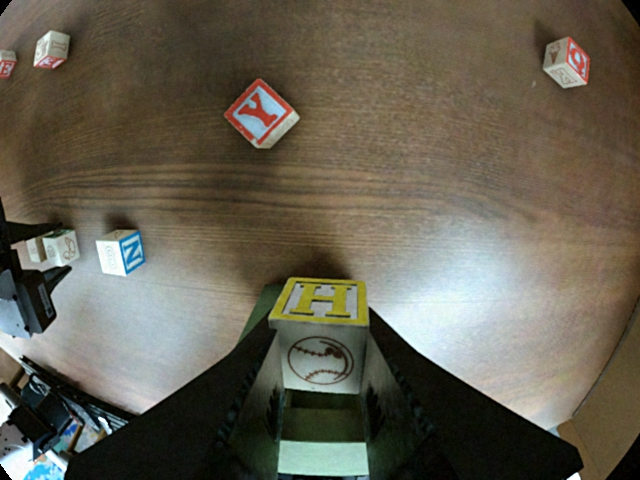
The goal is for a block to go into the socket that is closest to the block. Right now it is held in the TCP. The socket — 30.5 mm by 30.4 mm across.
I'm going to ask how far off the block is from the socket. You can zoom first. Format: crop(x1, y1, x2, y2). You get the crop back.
crop(200, 260, 420, 480)
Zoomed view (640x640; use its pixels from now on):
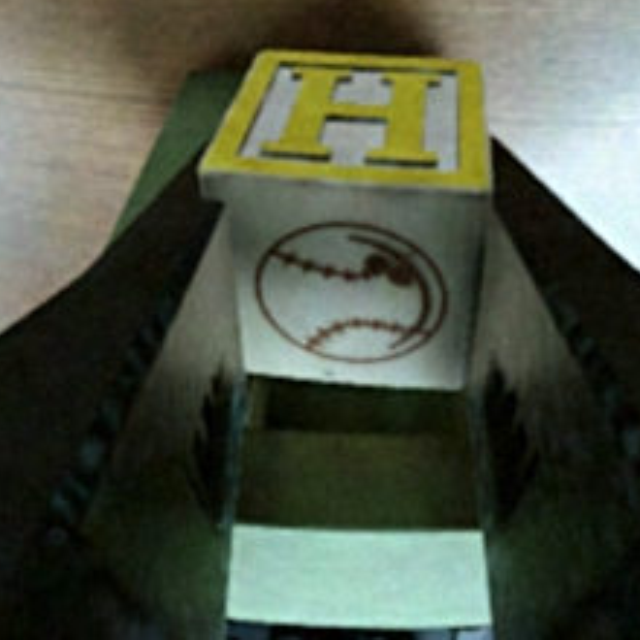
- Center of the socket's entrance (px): [354, 357]
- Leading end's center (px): [357, 302]
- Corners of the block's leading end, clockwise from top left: [270, 227], [469, 241], [468, 392], [221, 369]
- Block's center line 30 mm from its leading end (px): [357, 110]
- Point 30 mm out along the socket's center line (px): [355, 210]
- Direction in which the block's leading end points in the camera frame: [0.00, 0.96, 0.30]

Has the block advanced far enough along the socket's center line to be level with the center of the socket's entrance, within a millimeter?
No
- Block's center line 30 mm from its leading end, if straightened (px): [359, 112]
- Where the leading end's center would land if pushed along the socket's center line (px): [356, 395]

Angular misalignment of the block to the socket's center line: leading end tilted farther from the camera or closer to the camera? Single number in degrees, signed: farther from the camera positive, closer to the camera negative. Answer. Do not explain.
-1

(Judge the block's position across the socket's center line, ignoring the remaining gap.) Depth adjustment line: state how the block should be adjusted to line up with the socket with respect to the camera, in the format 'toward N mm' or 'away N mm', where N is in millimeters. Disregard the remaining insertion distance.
away 8 mm

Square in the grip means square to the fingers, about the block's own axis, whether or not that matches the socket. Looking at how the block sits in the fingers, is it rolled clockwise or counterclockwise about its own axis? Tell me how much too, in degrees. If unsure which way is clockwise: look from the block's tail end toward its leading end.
Clockwise, 8°

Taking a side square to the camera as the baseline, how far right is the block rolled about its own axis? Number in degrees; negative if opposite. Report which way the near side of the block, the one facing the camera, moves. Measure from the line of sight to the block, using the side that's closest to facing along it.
-6

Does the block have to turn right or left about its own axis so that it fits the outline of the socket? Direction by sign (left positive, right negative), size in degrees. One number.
-5

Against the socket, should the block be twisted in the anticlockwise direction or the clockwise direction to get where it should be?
anticlockwise
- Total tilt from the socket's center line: 1°
